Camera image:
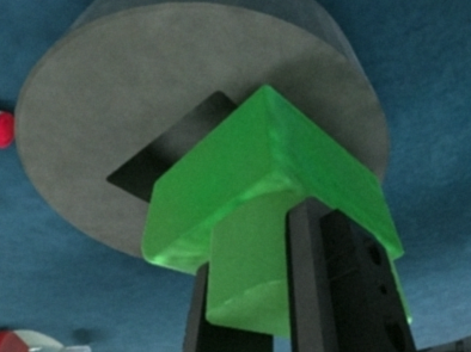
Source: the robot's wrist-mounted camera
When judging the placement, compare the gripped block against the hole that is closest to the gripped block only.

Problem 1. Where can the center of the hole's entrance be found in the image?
[225, 185]
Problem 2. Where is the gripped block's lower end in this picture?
[272, 178]
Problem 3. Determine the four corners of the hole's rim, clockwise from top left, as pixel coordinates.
[103, 179], [218, 88], [328, 189], [229, 245]
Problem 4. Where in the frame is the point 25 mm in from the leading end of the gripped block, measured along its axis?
[277, 232]
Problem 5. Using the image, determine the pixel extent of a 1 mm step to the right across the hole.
2.5
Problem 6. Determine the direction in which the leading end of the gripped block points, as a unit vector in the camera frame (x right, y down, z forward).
[-0.14, -0.76, 0.64]
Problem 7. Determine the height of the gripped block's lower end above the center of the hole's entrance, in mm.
6
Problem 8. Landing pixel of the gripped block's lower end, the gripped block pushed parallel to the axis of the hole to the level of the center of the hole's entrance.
[271, 168]
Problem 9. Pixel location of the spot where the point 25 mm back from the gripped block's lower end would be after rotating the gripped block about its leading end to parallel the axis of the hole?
[276, 230]
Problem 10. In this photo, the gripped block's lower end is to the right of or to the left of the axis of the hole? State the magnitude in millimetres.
19 mm right
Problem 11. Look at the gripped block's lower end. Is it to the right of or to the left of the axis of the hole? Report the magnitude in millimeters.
19 mm right
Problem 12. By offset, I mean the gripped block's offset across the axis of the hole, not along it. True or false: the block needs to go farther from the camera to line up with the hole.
True
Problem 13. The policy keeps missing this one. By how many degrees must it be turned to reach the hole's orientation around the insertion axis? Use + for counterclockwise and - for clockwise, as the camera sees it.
-6°
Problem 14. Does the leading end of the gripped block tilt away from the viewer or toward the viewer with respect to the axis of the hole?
Toward
